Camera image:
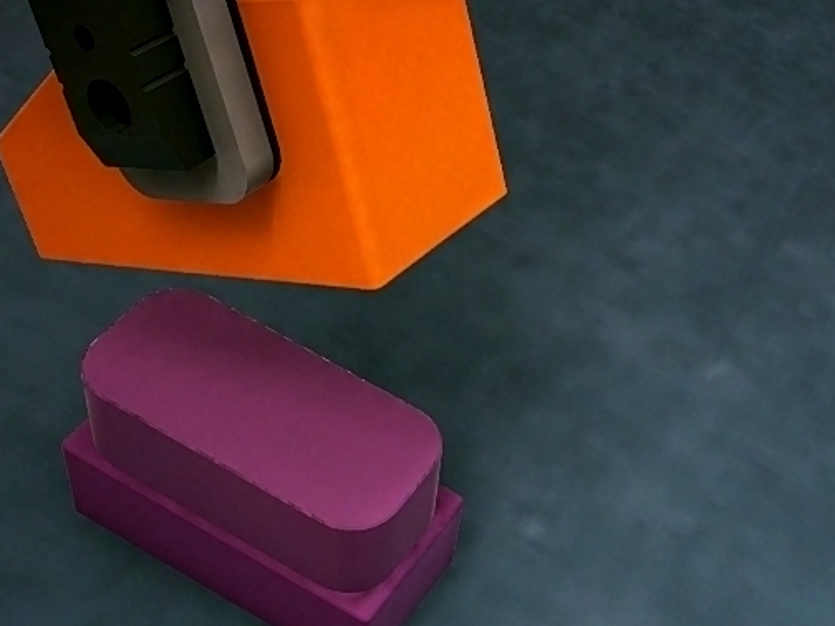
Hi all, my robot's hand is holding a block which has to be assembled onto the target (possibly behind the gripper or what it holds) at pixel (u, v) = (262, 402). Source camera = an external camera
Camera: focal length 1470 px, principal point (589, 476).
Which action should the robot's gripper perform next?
Swing the block's top 15° to the right and 24° nearer to the camera, pivoting on its bottom. Shift the block 2 mm to the left and 1 mm further from the camera. Then push it straight on.
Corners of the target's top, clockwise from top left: (55, 372), (170, 270), (464, 431), (366, 549)
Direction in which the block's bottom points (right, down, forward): [0.17, 0.83, 0.53]
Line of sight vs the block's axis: 70°
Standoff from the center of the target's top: 41 mm
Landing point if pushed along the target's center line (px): (272, 408)
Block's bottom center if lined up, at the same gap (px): (257, 220)
